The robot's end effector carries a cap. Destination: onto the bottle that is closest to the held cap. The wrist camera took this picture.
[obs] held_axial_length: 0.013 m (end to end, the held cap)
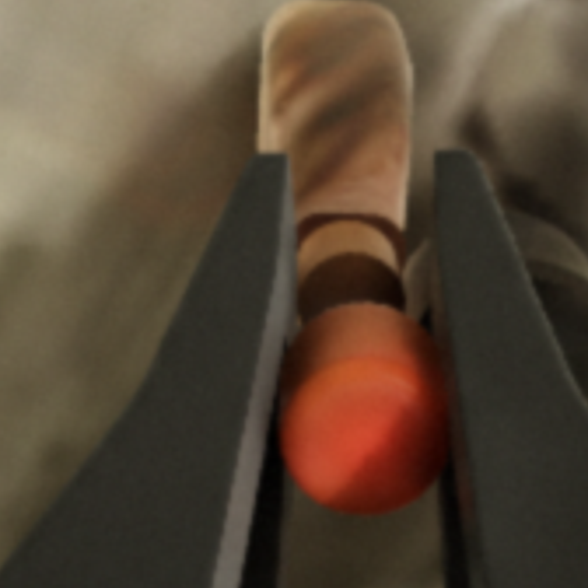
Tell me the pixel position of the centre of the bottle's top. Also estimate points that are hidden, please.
(351, 303)
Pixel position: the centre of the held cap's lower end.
(362, 376)
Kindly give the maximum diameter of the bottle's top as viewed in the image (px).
109
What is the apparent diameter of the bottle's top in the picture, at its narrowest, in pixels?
101
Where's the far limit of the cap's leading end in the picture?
(375, 452)
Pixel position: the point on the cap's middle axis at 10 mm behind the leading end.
(363, 425)
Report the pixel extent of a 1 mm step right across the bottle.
11.7
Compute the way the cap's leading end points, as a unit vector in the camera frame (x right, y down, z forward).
[0.09, -0.32, 0.94]
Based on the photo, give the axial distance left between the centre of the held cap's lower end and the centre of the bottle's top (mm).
16.8
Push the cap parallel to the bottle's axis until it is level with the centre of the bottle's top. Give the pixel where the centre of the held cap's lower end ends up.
(350, 303)
